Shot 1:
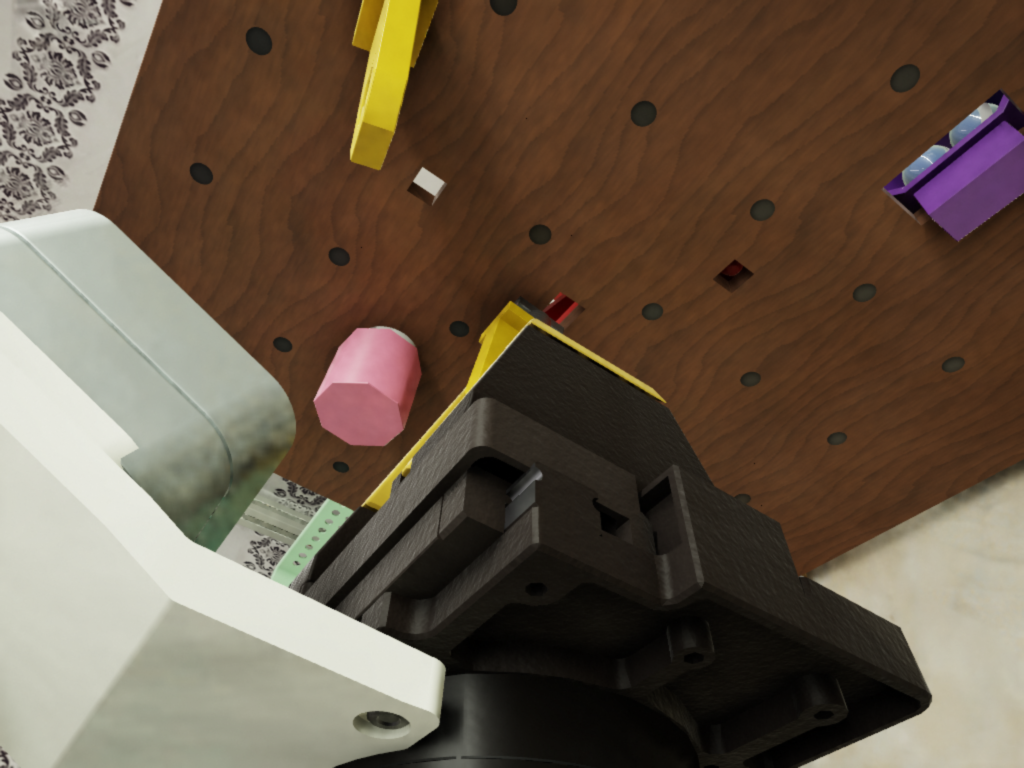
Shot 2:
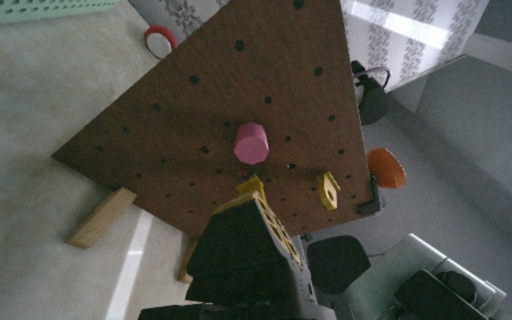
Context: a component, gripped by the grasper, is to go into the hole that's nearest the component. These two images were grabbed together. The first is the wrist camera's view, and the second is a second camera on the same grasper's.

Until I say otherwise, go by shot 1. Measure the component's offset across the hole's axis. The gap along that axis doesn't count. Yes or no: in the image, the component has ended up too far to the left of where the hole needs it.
Yes
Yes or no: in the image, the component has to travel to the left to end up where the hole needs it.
No
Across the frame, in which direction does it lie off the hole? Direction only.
left
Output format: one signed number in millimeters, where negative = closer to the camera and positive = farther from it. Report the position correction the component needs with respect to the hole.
2.7
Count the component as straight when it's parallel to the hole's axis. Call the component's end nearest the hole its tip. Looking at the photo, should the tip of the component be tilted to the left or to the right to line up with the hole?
To the left.
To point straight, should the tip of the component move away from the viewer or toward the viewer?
toward
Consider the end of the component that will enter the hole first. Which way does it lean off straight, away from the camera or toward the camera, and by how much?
Away from the camera, 6°
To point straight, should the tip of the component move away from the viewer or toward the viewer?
toward
